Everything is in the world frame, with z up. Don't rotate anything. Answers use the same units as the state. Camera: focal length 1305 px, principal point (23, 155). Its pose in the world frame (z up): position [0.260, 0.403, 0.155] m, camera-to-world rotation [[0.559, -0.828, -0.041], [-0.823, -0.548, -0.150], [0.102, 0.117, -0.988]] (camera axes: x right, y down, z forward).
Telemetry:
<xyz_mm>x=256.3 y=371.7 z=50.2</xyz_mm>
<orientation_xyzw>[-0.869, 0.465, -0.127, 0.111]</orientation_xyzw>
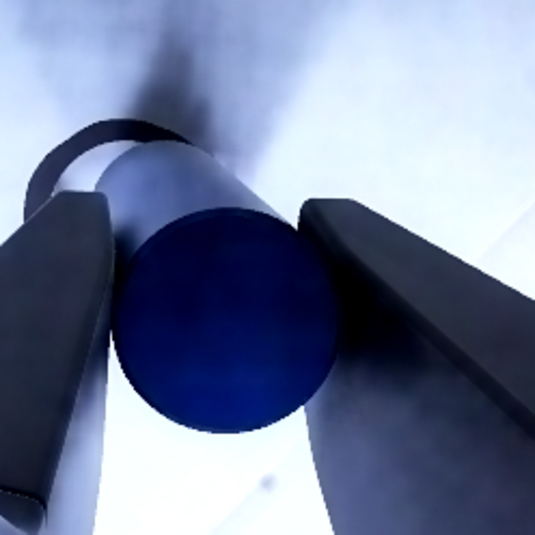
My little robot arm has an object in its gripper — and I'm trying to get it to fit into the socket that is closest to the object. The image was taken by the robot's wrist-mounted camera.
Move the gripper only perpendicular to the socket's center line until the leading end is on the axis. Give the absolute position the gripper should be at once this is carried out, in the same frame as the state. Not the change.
x=253.5 y=373.8 z=50.2
